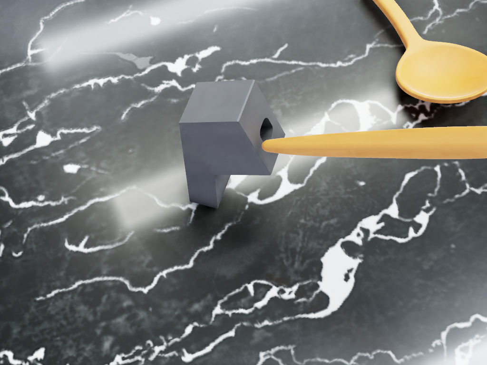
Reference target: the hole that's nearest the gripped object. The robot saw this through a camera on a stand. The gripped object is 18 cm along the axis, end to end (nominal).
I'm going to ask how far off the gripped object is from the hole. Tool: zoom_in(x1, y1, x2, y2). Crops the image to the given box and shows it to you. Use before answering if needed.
zoom_in(230, 90, 360, 220)
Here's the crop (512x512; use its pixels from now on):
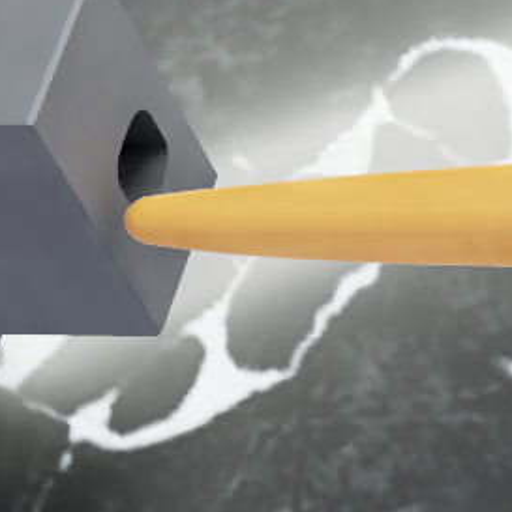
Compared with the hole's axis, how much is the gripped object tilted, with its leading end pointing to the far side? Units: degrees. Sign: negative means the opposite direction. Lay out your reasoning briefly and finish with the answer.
If it were straight, the gripped object would be seen about 62° from end-on
It's seen about 54° from end-on
Its back end leans 62 - 54 = 8° to the near side, so its leading end points to the far side
Answer: +8
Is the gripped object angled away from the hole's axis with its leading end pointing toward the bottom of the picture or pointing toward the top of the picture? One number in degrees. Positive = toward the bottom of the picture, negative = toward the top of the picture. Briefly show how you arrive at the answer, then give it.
Leading end at [128, 220]
30 mm back along its center line: [406, 215]
If it were straight, that would be at [428, 218]
The difference has a component of 3.6 px toward the top of the picture
At about 11.42 px/mm, that's 3.6 / 11.42 = 0.3 mm
Its back end leans asin(0.3 / 30) = 1° that way, so its leading end points toward the bottom of the picture
Answer: +1
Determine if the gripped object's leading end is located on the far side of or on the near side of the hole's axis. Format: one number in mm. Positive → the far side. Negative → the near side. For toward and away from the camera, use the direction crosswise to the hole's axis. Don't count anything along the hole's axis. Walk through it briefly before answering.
Leading end at [128, 220], hole at [143, 164]
Gap along the axis ≈ 2.1 mm
Pushed straight in, it lands at [108, 220]
Its miss has a component of 36.1 px to the near side
Scale that way ≈ 5.09 px/mm
Offset = 36.1 / 5.09 = 7.1 mm
Answer: -7.1
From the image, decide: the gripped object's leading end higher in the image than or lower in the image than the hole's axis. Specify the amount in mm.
5.2 mm lower
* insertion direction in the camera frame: [-0.87, -0.01, 0.49]
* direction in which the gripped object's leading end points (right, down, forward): [-0.79, -0.01, 0.61]
